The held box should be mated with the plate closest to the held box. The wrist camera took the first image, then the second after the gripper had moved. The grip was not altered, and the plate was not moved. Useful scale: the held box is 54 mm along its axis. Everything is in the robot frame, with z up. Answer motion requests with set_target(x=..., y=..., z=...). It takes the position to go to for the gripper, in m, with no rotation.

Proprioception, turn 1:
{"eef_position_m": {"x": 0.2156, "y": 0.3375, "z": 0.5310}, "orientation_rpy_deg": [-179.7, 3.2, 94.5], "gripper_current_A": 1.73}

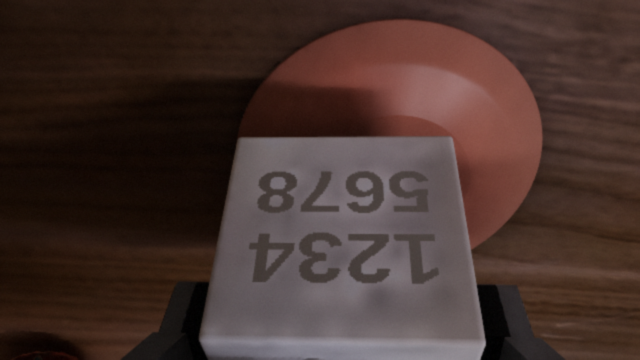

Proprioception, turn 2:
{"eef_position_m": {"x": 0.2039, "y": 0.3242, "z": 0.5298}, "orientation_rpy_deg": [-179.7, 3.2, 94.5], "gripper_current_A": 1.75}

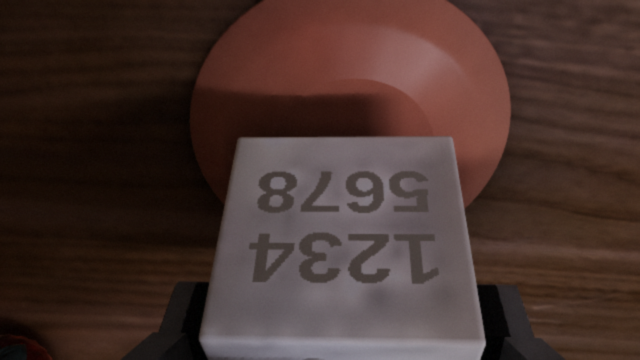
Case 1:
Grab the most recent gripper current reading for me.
1.75 A

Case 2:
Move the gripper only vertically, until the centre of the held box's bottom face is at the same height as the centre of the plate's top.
set_target(x=0.2039, y=0.3242, z=0.5115)
